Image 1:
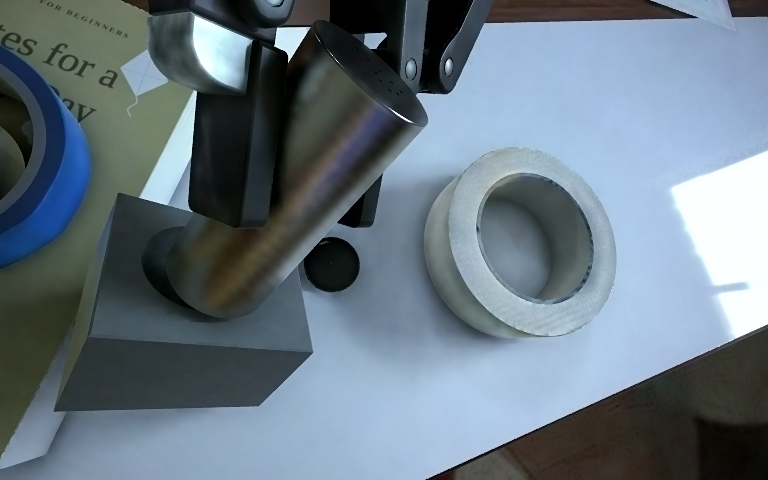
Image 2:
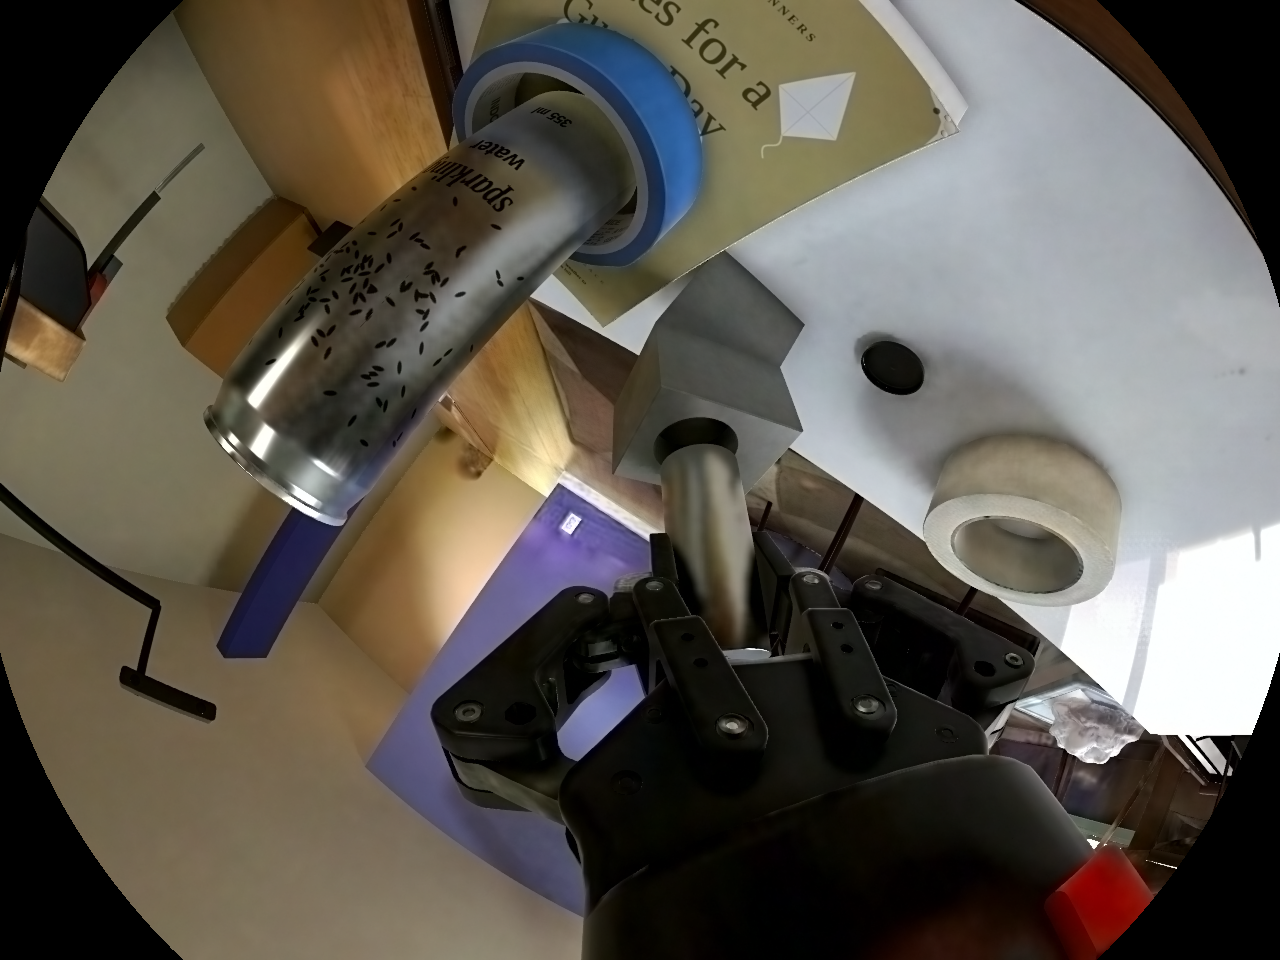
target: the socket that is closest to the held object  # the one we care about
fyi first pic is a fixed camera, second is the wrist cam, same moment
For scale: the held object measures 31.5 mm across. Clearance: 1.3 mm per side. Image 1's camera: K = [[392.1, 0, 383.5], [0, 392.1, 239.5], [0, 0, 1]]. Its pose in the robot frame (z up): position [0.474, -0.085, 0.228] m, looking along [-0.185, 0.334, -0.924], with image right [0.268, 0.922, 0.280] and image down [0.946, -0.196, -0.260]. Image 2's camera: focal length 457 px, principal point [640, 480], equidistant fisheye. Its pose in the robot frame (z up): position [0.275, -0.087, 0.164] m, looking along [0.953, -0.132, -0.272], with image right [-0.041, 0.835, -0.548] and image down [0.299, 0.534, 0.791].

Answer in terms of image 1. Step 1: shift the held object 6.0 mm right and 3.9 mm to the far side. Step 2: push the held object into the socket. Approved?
No. That move goes the wrong way. Swing the held object's rear end 3 degrees left, pivoting on its leading end. Move the held object 6.0 mm left and 3.9 mm to the far side. Then guide it straight in.
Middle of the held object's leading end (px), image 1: [220, 273]
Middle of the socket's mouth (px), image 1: [201, 266]
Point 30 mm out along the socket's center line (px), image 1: [241, 202]
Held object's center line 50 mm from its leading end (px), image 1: [307, 161]
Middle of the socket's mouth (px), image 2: [695, 448]
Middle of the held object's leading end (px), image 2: [699, 469]
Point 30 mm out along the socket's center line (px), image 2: [703, 510]
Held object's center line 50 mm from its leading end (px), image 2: [714, 584]
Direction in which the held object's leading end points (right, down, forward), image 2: [-0.04, -0.81, 0.58]
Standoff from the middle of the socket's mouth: 5.0 mm
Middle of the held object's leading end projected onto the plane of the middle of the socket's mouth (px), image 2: [697, 459]
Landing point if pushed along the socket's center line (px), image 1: [214, 283]

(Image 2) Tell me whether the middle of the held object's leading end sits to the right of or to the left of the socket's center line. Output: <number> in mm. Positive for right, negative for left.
0.1

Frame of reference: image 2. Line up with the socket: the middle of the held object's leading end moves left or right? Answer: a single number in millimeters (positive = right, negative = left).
-0.1
